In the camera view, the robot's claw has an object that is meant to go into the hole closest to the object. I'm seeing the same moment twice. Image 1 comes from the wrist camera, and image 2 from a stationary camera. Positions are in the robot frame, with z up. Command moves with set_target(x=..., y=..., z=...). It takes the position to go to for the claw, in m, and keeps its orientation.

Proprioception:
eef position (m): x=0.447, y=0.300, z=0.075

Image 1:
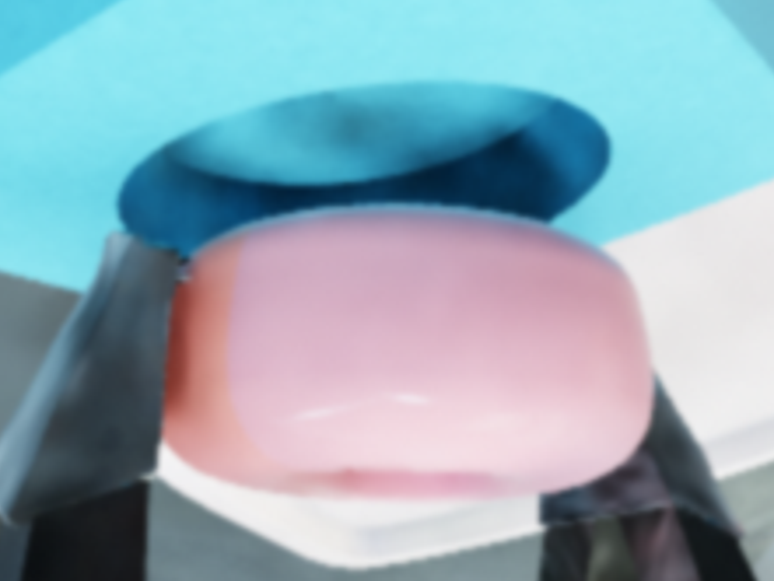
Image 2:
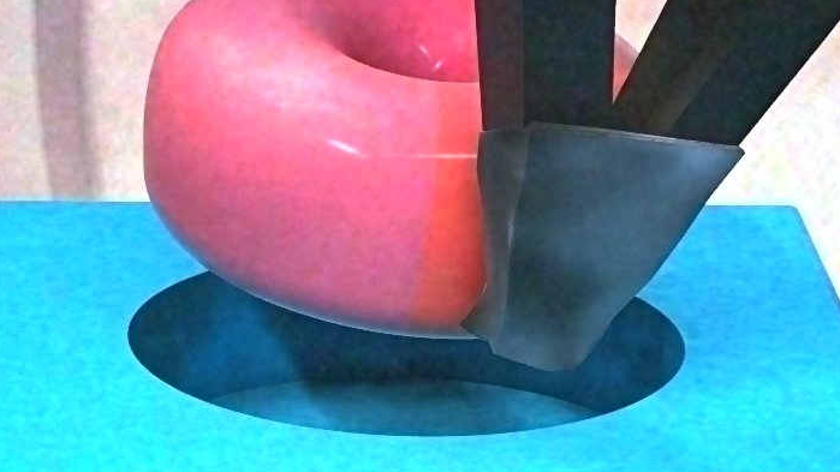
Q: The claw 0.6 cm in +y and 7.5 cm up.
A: set_target(x=0.447, y=0.306, z=0.150)
